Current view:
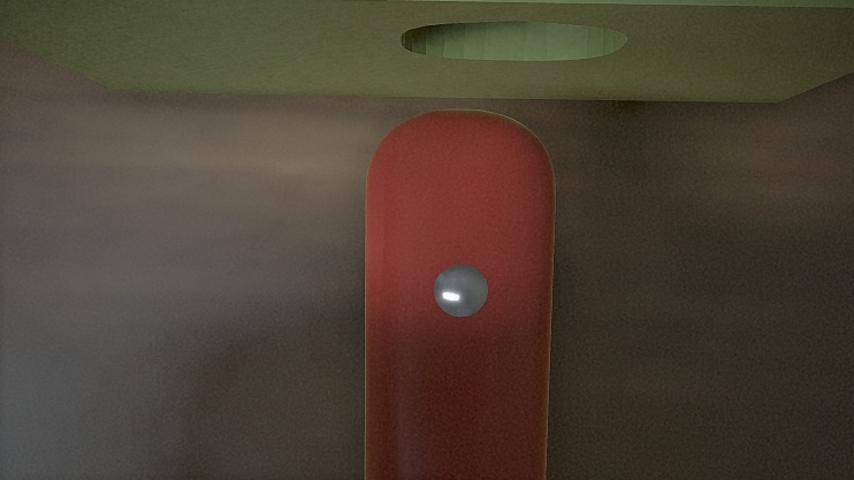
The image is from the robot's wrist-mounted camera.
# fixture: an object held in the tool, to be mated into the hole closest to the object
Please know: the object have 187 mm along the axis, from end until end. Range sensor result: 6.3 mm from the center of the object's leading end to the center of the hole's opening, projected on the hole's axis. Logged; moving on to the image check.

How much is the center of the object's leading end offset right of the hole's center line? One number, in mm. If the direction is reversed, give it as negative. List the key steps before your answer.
Leading end at (461, 112), hole at (512, 43)
Gap along the axis ≈ 6.3 mm
Pushed straight in, it lands at (463, 42)
Its miss has a component of 49.1 px left
Scale that way ≈ 11.26 px/mm
Offset = 49.1 / 11.26 = 4.4 mm
So: -4.4
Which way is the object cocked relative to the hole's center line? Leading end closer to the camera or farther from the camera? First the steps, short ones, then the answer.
Leading end at (461, 112)
30 mm back along its center line: (455, 456)
If it were straight, that would be at (456, 451)
The difference has a component of 5.9 px closer to the camera
At about 2.67 px/mm, that's 5.9 / 2.67 = 2.2 mm
Its rear end leans asin(2.2 / 30) = 4° that way, so its leading end points farther from the camera
So: farther
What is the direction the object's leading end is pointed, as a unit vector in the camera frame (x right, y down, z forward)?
[0.02, -1.00, 0.08]
